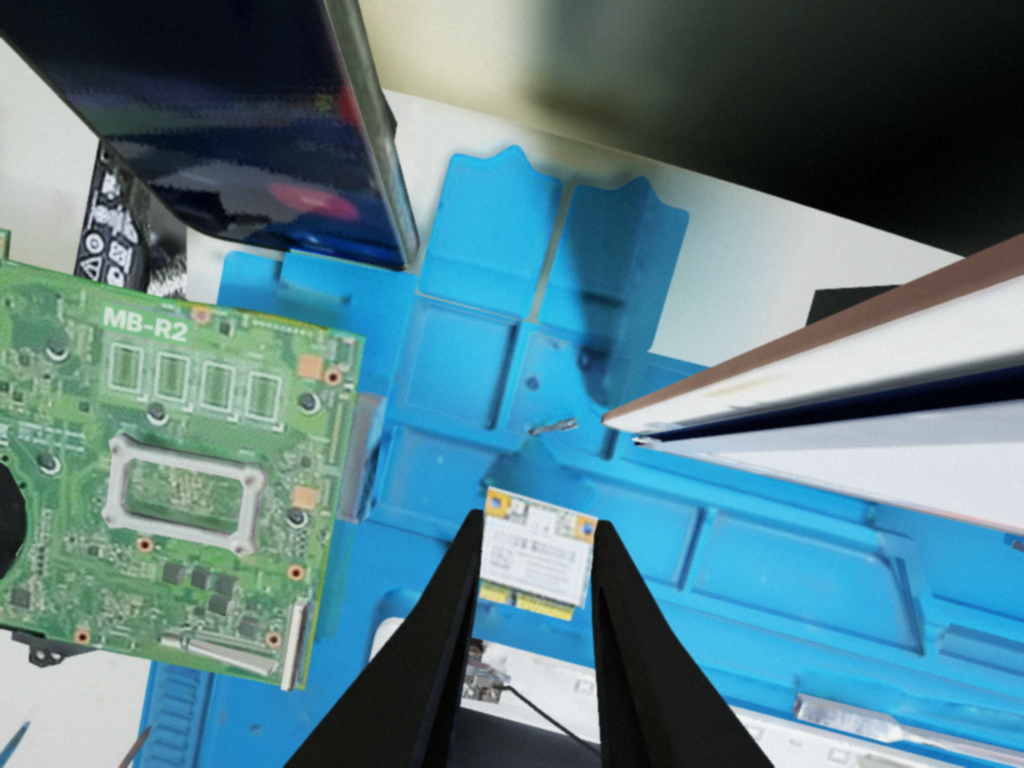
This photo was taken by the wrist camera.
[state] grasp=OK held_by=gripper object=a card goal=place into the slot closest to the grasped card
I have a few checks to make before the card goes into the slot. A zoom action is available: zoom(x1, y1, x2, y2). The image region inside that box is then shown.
zoom(270, 160, 820, 710)
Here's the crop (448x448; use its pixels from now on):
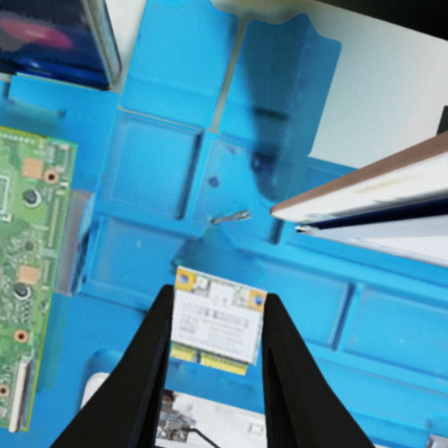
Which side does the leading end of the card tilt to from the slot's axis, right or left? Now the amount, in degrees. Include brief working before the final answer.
Leading end at [215, 318]
10 mm back along its center line: [215, 331]
If it were straight, that would be at [215, 334]
The difference has a component of 0.3 px right
At about 3.23 px/mm, that's 0.3 / 3.23 = 0.1 mm
Its back end leans asin(0.1 / 10) = 1° that way, so its leading end points left
Answer: left, 1 degree
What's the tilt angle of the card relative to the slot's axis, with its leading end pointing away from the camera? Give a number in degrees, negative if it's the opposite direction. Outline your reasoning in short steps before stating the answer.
Leading end at [215, 318]
10 mm back along its center line: [215, 331]
If it were straight, that would be at [215, 334]
The difference has a component of 2.8 px towards the camera
At about 3.1 px/mm, that's 2.8 / 3.1 = 0.9 mm
Its back end leans asin(0.9 / 10) = 5° that way, so its leading end points away from the camera
Answer: 5
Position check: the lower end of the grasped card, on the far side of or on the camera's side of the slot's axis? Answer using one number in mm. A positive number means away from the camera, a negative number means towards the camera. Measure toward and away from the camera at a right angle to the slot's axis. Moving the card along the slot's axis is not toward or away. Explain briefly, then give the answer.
Leading end at [215, 318], slot at [217, 282]
Gap along the axis ≈ 27.0 mm
Pushed straight in, it lands at [214, 287]
Its miss has a component of 4.5 px away from the camera
Scale that way ≈ 2.3 px/mm
Offset = 4.5 / 2.3 = 2.0 mm
Answer: 2.0
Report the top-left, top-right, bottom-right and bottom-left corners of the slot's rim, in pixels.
[101, 215], [354, 282], [333, 350], [85, 282]
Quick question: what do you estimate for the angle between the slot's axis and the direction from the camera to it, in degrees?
21 degrees
